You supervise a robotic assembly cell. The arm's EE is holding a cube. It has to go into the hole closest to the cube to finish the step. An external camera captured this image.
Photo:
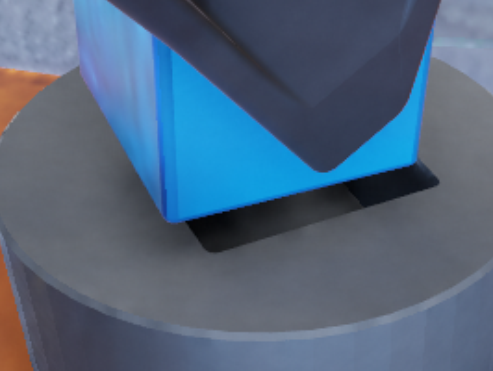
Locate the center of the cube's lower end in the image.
[248, 119]
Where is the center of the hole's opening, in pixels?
[277, 151]
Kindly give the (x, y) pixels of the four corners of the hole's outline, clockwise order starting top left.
[113, 118], [332, 68], [443, 184], [207, 256]
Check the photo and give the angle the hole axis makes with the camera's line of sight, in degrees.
55°
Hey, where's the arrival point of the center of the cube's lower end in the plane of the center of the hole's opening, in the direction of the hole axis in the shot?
[251, 173]
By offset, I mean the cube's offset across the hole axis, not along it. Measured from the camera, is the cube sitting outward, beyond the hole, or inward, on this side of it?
Inward
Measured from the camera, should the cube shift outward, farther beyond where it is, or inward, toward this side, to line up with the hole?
Outward
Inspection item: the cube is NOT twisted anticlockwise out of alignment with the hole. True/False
True
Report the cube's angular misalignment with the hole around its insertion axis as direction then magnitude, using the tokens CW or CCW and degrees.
CW 2
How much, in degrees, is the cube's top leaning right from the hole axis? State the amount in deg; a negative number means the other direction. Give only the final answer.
+3
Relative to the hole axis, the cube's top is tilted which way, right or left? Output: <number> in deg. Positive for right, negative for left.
+3
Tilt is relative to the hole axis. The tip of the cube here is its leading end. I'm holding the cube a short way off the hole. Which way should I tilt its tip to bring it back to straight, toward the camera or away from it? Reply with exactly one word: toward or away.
toward
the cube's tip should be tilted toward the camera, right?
yes
